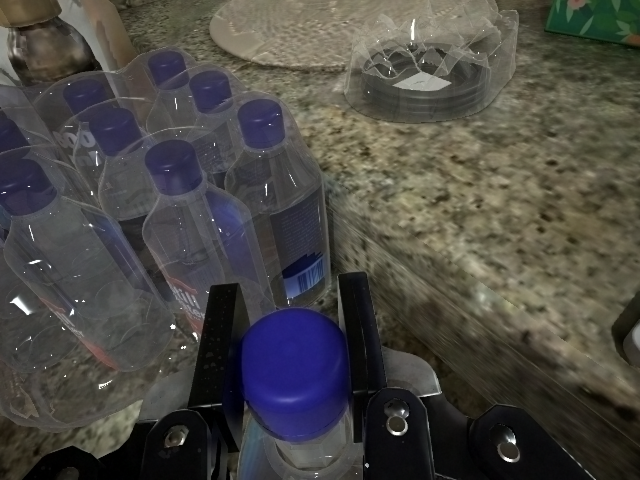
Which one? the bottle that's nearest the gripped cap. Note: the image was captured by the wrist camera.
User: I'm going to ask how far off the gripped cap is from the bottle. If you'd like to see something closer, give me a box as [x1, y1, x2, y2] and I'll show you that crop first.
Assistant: [210, 310, 380, 480]
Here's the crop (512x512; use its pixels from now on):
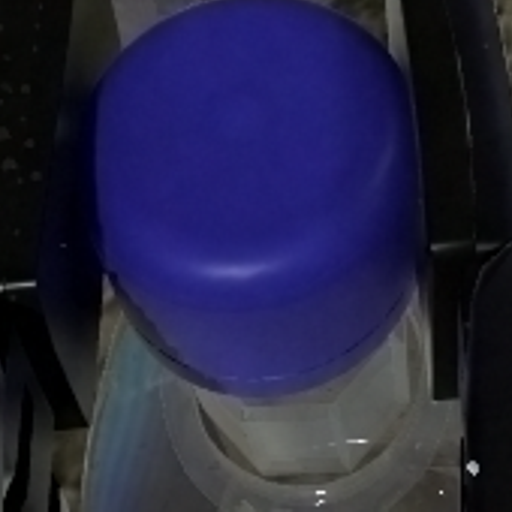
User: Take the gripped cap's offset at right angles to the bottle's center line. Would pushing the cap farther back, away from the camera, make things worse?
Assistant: Yes
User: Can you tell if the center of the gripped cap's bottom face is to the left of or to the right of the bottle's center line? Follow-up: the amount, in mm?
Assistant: 0 mm
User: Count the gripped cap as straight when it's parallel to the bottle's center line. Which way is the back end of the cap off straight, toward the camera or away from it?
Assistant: Away from the camera, by 3.2°.
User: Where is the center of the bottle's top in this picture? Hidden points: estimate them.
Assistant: (289, 299)
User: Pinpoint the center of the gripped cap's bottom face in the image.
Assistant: (269, 235)
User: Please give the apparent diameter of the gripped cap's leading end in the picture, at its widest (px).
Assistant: 318
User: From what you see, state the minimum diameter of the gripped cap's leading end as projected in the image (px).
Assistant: 291
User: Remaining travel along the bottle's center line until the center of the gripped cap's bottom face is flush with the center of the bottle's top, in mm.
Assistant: 12 mm
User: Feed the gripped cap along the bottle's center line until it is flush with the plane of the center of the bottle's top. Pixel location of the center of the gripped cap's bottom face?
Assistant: (281, 286)
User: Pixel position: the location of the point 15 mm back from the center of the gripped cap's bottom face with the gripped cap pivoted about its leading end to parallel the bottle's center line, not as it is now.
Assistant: (250, 160)
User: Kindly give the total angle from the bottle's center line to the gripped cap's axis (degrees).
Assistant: 3.3
